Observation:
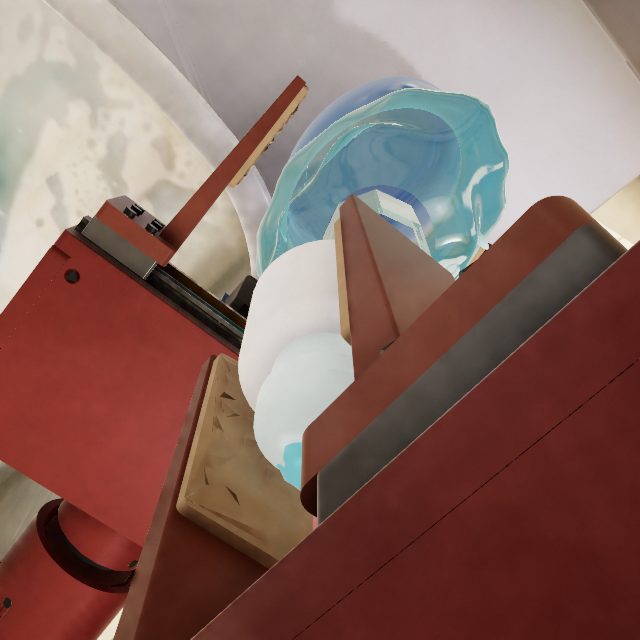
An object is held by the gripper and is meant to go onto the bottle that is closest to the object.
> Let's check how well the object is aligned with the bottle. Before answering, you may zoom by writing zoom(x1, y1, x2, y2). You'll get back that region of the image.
zoom(180, 110, 560, 490)
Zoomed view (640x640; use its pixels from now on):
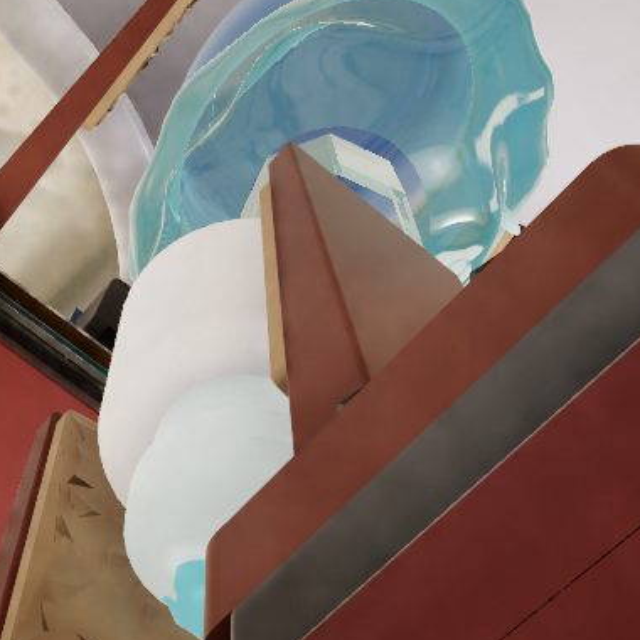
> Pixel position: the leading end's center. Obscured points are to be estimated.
(255, 347)
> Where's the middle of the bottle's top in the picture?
(333, 257)
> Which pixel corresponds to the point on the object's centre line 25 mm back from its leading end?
(255, 470)
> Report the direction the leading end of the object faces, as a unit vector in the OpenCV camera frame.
[0.01, -0.47, 0.88]
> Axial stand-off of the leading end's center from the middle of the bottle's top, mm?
28.2 mm
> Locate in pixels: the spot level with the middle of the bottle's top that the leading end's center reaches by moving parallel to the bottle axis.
(256, 269)
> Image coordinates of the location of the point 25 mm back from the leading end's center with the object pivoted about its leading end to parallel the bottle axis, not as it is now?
(254, 448)
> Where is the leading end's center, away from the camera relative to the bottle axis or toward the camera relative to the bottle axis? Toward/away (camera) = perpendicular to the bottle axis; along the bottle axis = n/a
Away
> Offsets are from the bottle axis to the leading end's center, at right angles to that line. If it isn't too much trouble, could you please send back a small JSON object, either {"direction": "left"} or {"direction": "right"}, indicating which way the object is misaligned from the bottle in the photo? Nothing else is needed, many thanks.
{"direction": "left"}
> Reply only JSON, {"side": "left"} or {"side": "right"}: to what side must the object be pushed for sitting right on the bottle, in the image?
{"side": "right"}
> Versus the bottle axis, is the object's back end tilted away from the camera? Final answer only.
Yes
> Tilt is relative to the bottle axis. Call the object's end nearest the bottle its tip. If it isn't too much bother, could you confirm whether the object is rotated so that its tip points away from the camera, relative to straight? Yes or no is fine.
No
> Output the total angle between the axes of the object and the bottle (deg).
5°
